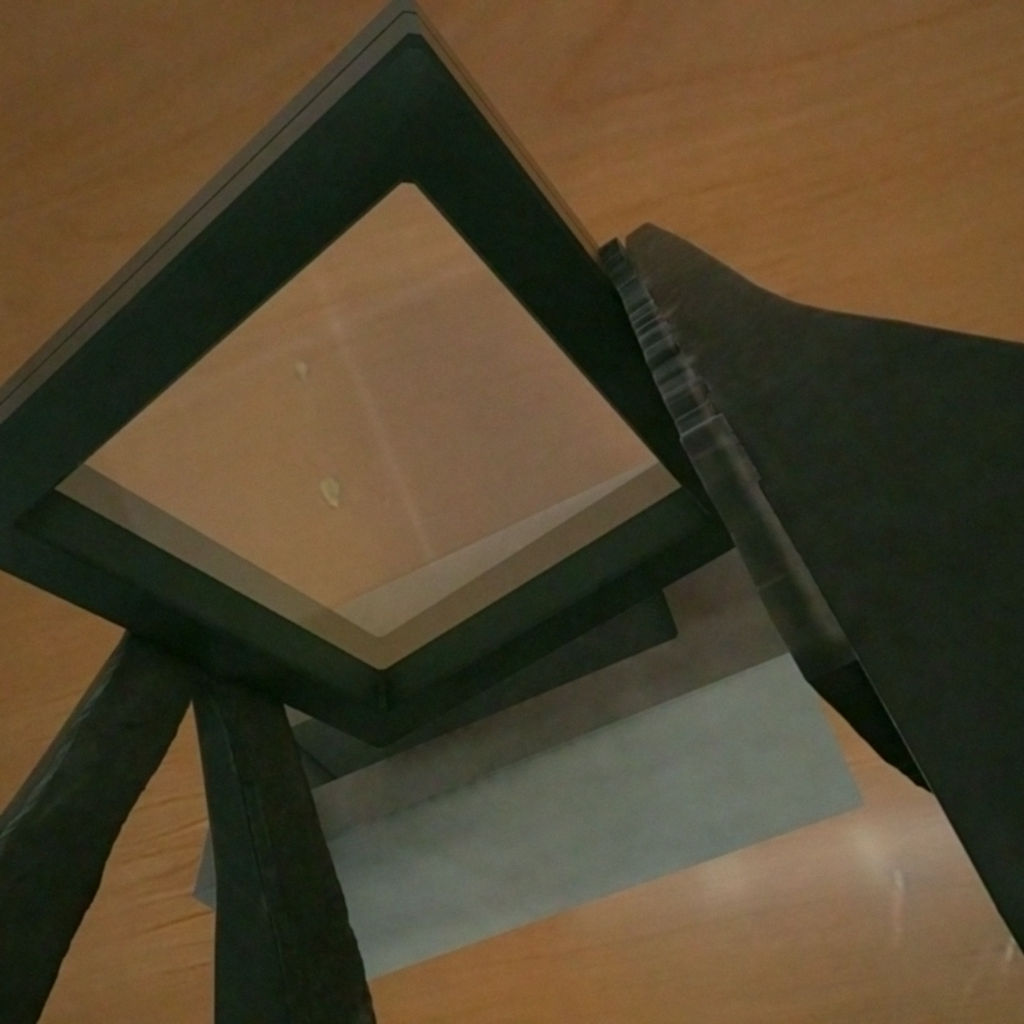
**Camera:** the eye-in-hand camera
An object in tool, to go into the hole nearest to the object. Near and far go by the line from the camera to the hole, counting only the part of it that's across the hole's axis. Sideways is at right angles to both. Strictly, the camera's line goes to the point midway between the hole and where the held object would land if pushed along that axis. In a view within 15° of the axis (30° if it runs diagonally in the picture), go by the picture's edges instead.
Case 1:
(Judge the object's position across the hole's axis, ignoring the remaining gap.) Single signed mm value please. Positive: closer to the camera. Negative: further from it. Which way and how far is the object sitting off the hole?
10.3
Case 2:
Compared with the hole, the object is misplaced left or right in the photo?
Right
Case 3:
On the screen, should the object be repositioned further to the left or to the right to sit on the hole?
It should be repositioned further to the left.
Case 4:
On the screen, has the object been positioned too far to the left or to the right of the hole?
It has been positioned too far to the right.
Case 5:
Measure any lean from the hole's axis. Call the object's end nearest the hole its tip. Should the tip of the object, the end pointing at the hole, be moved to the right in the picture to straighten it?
No
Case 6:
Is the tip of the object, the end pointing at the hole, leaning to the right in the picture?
Yes
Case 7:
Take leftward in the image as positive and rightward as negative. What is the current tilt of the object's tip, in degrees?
-13.0°
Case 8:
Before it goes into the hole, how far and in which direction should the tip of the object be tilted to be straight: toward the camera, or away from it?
3.3° toward the camera
